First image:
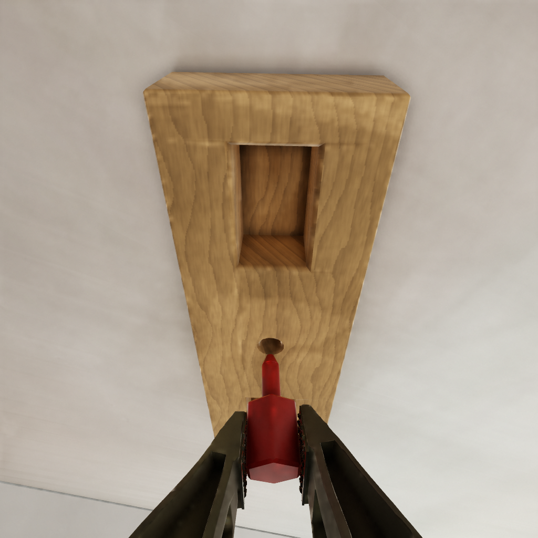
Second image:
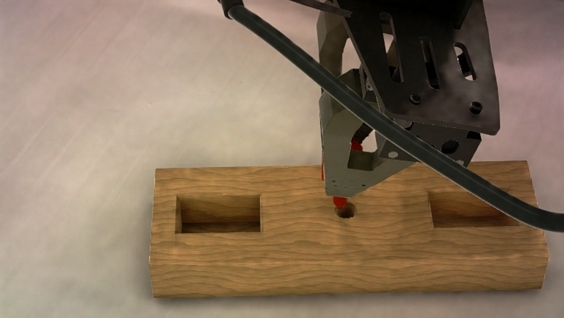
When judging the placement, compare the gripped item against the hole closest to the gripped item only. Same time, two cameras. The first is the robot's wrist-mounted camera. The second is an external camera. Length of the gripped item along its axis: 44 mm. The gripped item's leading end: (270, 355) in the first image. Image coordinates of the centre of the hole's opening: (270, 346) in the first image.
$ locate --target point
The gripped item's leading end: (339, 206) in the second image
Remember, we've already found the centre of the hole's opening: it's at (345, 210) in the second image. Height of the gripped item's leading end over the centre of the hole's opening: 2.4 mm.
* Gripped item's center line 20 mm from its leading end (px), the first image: (271, 401)
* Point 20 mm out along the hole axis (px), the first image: (268, 390)
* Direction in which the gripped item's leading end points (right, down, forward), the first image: [-0.02, -0.63, 0.77]
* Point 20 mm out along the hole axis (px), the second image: (347, 182)
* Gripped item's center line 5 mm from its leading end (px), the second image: (339, 200)
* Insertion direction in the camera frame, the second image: [0.00, 0.70, 0.72]
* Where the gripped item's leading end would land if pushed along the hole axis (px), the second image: (339, 210)
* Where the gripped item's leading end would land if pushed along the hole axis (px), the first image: (270, 351)

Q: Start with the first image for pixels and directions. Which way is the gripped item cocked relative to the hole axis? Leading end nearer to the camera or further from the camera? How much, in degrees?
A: 0.3 degrees nearer

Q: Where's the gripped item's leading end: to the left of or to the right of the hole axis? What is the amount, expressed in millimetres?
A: 0.0 mm

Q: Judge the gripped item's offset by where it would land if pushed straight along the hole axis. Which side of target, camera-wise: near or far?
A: Far.

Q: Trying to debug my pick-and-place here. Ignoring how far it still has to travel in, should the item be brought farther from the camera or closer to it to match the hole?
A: Closer

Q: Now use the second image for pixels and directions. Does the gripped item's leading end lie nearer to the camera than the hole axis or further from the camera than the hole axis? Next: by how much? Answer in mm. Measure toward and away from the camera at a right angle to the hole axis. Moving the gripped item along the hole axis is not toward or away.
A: 0.3 mm nearer
